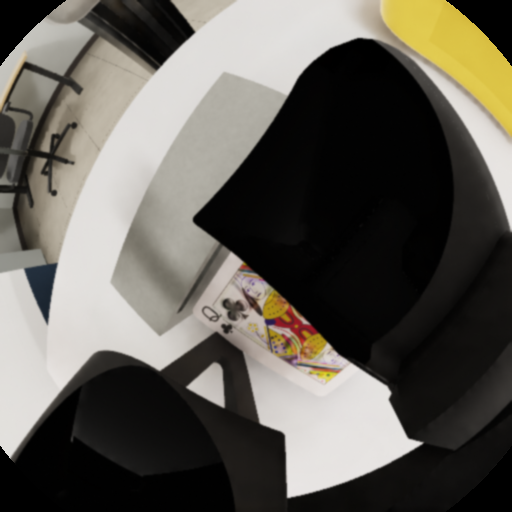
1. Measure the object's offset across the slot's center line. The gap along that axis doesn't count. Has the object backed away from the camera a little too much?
Yes
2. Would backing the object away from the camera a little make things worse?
Yes
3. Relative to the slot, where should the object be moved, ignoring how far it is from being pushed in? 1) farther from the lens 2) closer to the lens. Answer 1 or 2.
2
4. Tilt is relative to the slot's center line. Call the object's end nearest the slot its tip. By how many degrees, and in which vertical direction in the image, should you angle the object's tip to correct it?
2° up
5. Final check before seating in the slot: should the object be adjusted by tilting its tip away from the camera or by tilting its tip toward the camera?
It should be adjusted by tilting its tip 7° away from the camera.
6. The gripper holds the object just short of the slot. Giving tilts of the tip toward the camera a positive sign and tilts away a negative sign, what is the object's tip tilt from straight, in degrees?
+7°
